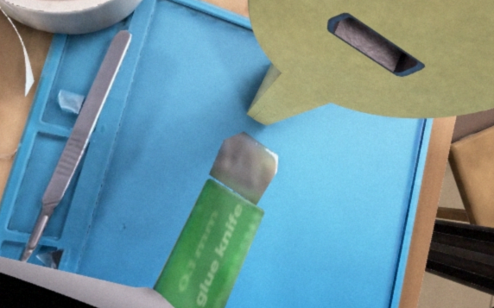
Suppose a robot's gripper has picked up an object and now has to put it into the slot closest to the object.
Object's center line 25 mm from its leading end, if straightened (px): [226, 210]
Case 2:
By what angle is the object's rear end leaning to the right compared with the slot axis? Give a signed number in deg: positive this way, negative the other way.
1
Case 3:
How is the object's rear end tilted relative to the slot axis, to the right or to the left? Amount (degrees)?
Right, 1°
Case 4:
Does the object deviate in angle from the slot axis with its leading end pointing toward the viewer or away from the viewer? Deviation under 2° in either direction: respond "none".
none
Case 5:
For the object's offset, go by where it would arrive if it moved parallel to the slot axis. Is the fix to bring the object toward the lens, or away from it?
Toward the lens, 14 mm.
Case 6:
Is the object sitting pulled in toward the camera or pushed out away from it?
Pushed out away from the camera, 14 mm.
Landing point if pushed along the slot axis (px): [301, 54]
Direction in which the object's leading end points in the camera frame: [0.44, -0.89, 0.14]
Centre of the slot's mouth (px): [373, 46]
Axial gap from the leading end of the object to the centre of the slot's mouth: 33 mm
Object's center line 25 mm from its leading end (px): [226, 210]
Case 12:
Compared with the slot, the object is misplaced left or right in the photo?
Left
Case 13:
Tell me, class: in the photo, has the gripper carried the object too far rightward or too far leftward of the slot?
It has carried it too far leftward.
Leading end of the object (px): [260, 140]
